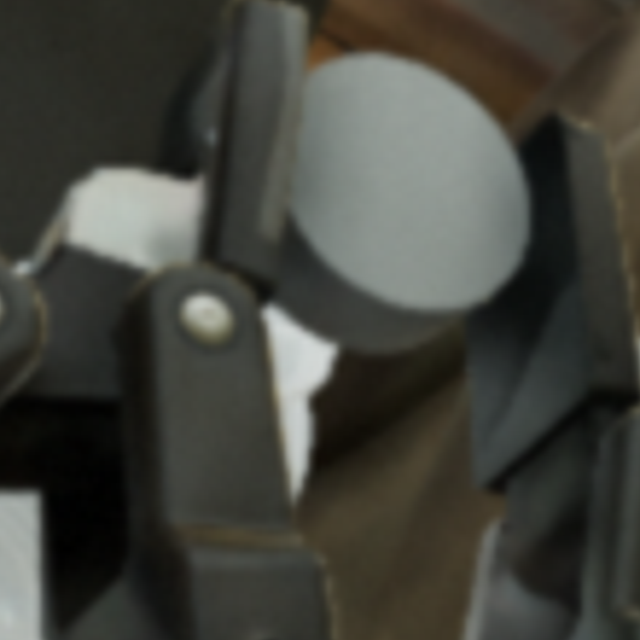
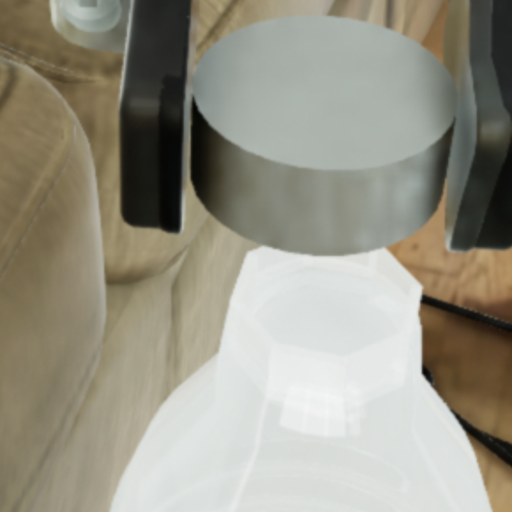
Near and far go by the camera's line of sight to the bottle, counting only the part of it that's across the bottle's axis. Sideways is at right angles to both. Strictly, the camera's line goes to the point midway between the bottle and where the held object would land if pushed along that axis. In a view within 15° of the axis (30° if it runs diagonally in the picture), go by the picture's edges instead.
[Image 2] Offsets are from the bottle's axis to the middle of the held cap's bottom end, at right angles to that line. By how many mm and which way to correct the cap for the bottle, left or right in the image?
2.6 mm right
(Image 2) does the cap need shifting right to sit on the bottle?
yes
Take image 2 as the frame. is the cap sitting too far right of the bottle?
no
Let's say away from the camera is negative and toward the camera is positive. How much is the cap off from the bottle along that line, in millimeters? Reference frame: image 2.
+1.5 mm
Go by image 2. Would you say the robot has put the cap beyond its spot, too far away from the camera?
No
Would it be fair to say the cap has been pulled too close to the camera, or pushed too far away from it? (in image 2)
pulled
